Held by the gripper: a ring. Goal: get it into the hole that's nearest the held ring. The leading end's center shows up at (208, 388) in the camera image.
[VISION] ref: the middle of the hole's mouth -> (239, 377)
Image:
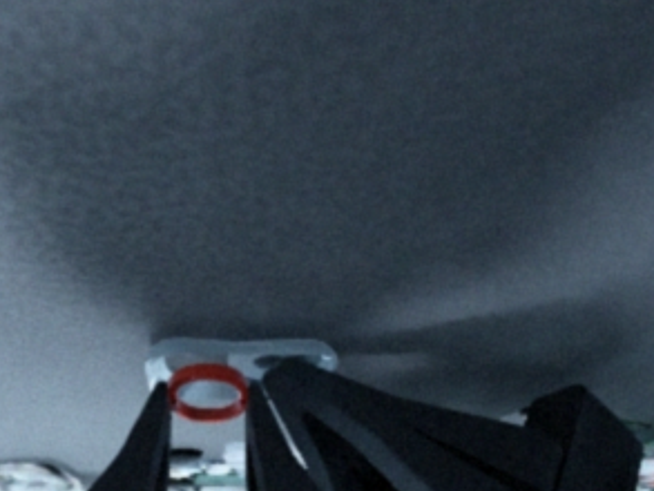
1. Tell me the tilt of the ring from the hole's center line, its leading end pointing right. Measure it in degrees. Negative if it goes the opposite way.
0

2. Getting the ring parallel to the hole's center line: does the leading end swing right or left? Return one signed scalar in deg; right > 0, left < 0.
0

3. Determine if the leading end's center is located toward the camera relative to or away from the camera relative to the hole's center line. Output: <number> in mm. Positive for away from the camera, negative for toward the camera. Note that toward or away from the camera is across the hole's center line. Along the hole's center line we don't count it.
-9.0

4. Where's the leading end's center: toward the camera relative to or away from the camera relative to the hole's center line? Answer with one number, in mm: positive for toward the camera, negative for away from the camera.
9.0

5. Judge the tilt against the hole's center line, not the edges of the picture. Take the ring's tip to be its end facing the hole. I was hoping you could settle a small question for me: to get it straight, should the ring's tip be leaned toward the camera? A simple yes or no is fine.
Yes

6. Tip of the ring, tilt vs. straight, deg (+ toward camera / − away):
-7°
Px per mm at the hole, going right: 3.4
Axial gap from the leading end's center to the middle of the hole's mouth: 6.6 mm
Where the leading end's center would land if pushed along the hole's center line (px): (208, 366)
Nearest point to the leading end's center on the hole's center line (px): (240, 399)
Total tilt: 7°
